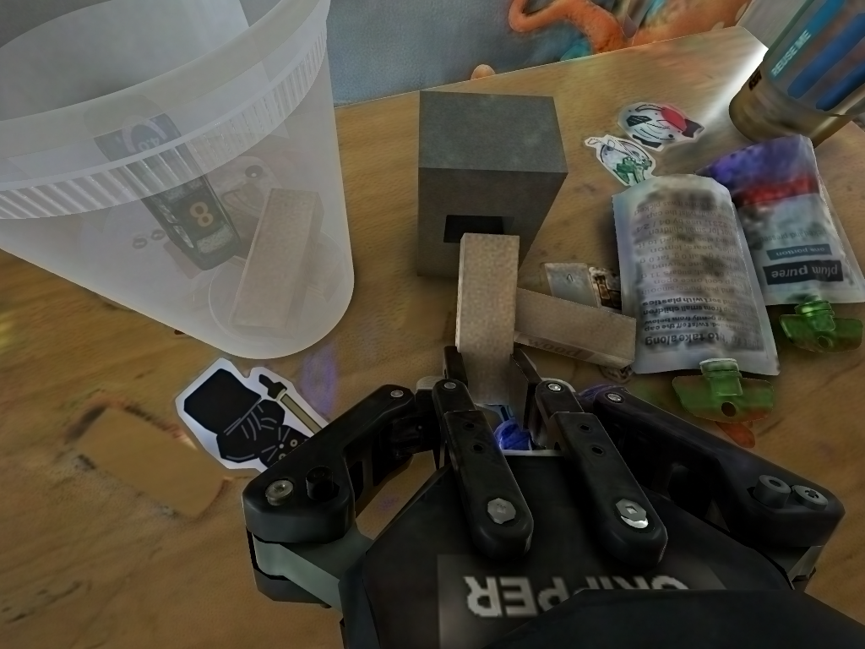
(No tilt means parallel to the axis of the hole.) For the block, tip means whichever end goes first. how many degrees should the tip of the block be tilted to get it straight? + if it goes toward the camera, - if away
-24°

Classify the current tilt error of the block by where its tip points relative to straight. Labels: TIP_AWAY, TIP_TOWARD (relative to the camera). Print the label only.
TIP_TOWARD

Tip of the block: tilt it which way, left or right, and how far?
7° to the left

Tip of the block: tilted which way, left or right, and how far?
7° to the right

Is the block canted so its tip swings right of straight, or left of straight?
Right

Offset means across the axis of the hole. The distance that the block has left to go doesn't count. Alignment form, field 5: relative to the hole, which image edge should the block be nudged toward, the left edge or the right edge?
Left edge

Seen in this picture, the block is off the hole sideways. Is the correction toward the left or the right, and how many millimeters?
Toward the left, 5.1 mm

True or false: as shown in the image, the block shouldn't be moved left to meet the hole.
False
